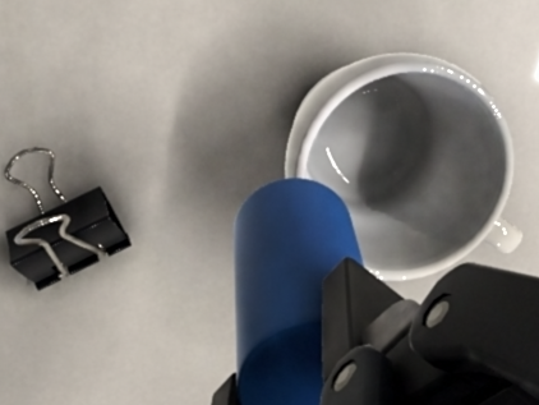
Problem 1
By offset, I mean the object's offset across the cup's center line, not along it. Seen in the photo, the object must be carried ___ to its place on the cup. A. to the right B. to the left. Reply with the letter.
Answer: A
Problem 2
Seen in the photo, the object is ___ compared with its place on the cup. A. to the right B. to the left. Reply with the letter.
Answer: B
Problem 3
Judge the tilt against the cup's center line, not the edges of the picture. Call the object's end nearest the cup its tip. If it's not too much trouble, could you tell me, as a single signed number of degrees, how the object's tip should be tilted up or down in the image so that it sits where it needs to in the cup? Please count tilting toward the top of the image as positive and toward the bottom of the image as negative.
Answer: -8°
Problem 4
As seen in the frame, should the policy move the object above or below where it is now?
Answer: Above
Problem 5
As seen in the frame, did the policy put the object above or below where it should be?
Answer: Below
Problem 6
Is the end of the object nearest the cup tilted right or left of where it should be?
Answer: right
